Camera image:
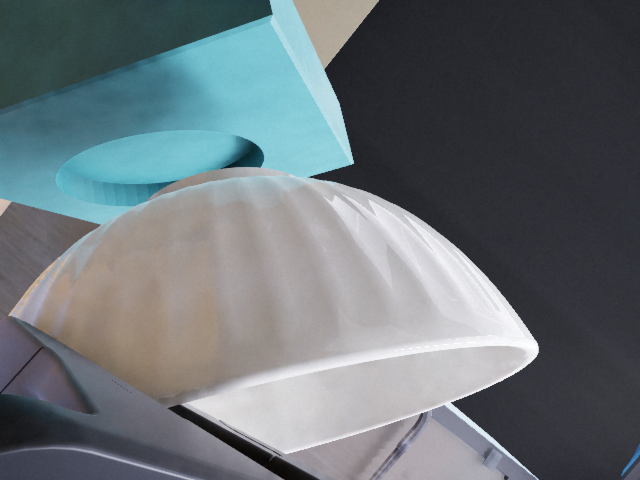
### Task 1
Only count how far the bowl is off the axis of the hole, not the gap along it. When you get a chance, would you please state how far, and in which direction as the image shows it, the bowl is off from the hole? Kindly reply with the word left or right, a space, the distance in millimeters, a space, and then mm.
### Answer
right 17.8 mm
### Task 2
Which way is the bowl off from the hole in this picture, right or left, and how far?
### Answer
Right, 17.8 mm
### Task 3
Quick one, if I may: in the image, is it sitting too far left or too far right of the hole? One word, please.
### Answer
right
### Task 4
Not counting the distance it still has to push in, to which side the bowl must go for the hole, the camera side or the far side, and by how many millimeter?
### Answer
To the far side, 45.4 mm.
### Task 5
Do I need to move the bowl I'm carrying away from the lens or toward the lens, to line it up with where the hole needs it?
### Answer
I need to move it away from the lens.
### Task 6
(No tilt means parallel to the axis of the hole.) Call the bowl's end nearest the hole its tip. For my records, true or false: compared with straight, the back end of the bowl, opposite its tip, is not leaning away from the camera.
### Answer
True
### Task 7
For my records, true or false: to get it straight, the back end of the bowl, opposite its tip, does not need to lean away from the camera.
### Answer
False
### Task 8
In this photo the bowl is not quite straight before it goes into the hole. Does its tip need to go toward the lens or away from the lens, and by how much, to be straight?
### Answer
Toward the lens, 15°
